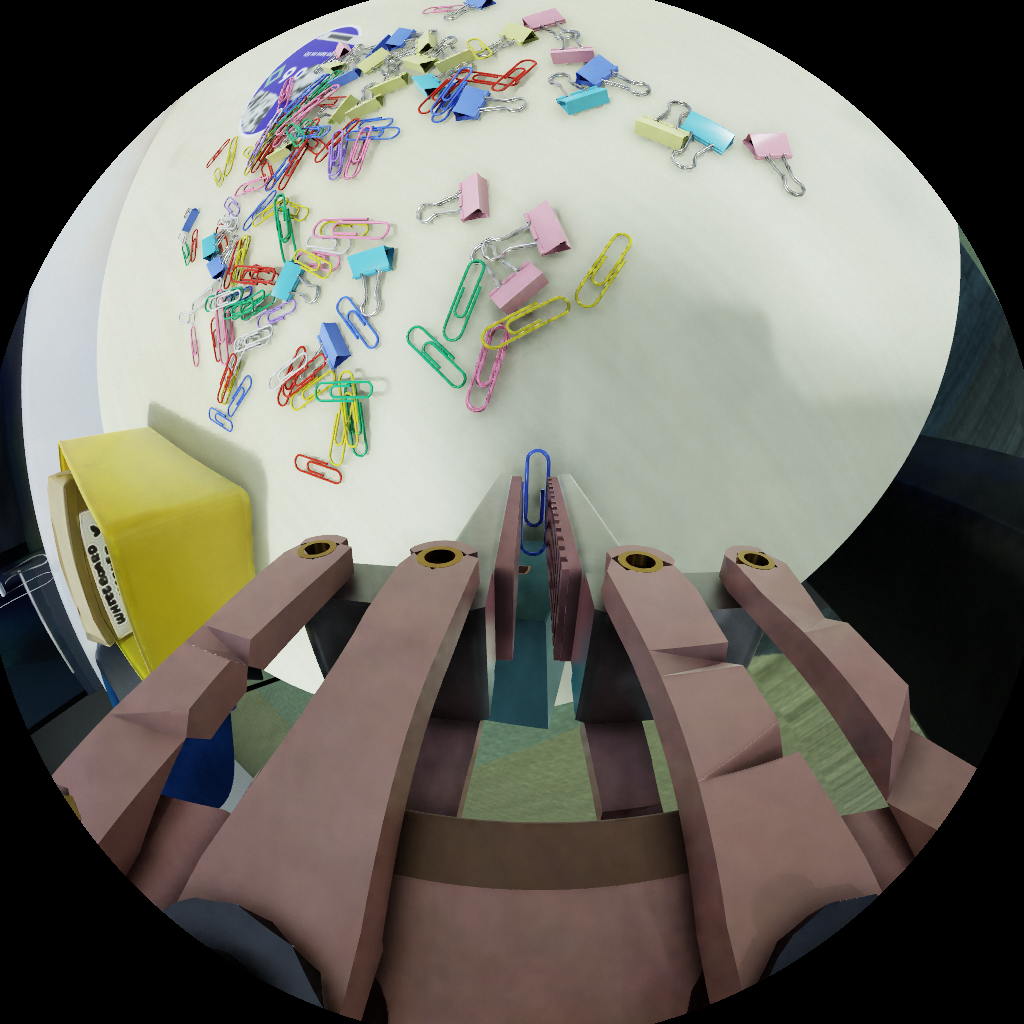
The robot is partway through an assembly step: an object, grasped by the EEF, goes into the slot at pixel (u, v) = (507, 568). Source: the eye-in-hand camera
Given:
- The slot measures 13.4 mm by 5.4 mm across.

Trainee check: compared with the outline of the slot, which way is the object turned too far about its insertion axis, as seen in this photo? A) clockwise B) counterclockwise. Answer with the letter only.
B
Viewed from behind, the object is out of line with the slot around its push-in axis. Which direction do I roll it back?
Clockwise
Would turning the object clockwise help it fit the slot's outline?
Yes.
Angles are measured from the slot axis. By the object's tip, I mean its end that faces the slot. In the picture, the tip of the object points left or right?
left
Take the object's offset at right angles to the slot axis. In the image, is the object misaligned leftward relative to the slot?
No
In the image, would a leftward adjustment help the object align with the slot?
Yes
